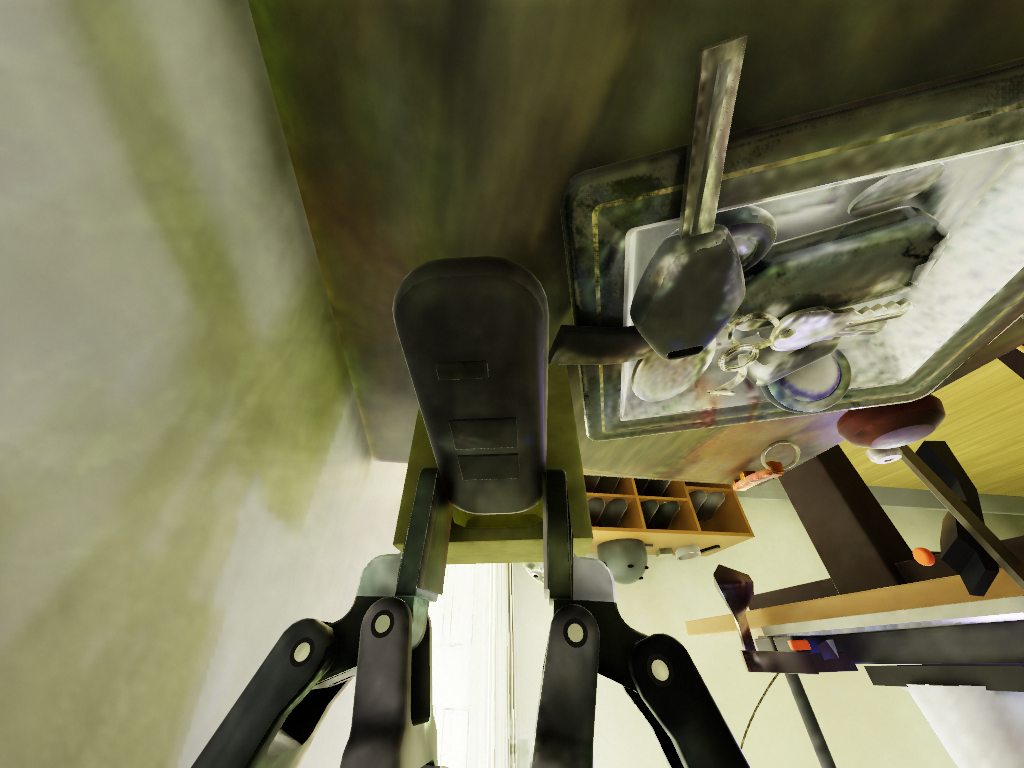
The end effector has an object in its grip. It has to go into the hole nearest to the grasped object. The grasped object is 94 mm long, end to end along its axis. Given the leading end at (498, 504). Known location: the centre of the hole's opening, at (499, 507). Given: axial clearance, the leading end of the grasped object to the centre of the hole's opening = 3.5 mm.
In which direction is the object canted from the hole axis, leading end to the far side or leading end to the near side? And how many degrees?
11 degrees to the near side

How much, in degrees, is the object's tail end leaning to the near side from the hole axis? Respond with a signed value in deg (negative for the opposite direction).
-11

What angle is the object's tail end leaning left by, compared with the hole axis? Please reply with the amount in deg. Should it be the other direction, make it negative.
-3

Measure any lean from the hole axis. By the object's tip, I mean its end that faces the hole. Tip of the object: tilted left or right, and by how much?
Left by 3°
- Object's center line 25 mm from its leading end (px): (492, 463)
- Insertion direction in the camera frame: [0.05, 0.63, 0.78]
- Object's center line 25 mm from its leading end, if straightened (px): (491, 477)
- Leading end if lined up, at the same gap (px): (498, 504)
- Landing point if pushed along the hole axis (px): (498, 507)
